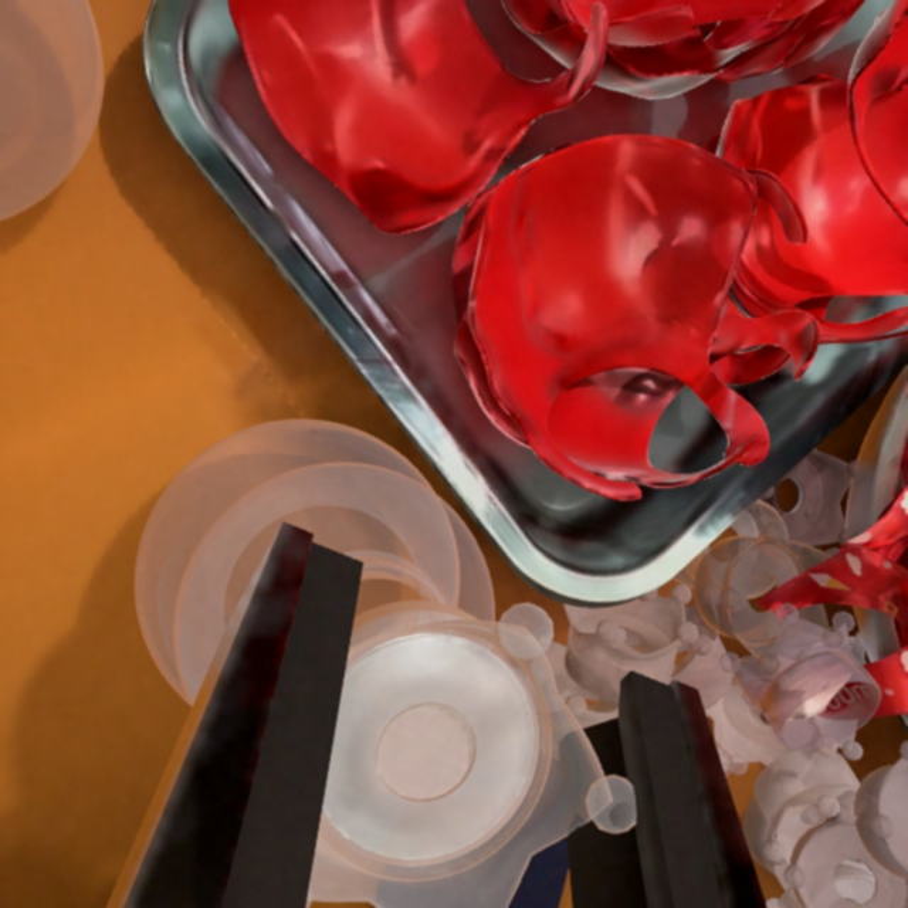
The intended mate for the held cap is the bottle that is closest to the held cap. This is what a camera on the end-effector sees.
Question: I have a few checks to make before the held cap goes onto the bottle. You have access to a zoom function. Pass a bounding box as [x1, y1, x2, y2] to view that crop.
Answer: [150, 478, 580, 908]
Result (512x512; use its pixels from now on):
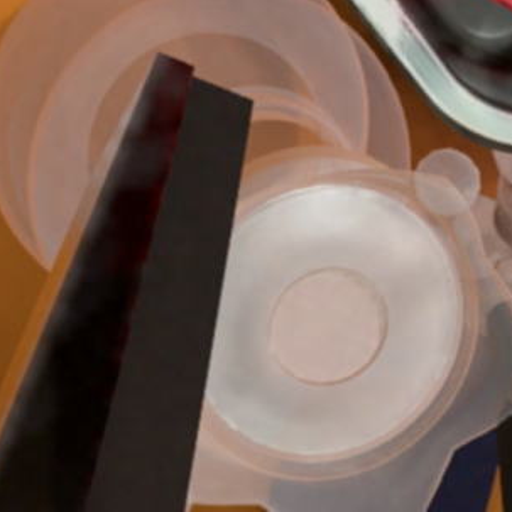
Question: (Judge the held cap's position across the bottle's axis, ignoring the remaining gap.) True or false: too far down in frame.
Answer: True
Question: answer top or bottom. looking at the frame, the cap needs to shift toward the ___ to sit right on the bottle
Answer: top
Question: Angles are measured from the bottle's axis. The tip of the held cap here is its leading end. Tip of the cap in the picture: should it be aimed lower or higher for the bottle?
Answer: lower
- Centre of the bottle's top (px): (264, 217)
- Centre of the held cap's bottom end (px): (309, 283)
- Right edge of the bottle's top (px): (370, 209)
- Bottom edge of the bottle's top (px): (264, 328)
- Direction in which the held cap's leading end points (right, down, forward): [-0.22, -0.06, 0.97]
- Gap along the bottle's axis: 28.6 mm
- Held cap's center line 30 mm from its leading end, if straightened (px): (378, 369)
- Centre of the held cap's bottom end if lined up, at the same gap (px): (307, 269)
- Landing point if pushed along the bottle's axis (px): (265, 229)
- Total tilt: 6°
